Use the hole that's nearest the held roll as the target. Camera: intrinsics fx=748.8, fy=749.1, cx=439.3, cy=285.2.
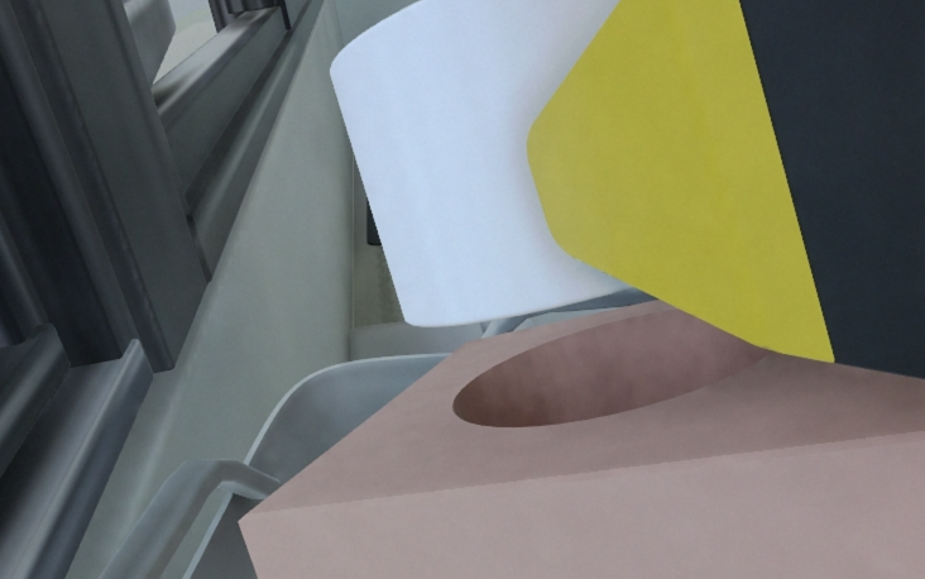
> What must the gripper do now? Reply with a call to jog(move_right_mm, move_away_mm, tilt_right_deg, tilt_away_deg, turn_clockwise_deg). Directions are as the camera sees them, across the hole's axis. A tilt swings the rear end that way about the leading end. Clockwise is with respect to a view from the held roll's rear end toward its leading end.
jog(-0.7, 17.9, -1, 0, 0)
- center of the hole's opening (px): x=612, y=358
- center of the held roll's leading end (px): x=589, y=266
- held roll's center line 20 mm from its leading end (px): x=557, y=149
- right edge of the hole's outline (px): x=785, y=313
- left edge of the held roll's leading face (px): x=409, y=315
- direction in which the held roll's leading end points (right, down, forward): [0.28, 0.95, 0.10]
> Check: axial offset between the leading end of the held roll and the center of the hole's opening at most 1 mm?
no
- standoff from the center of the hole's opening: 20.8 mm
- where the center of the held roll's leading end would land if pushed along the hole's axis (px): x=623, y=383
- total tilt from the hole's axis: 1°
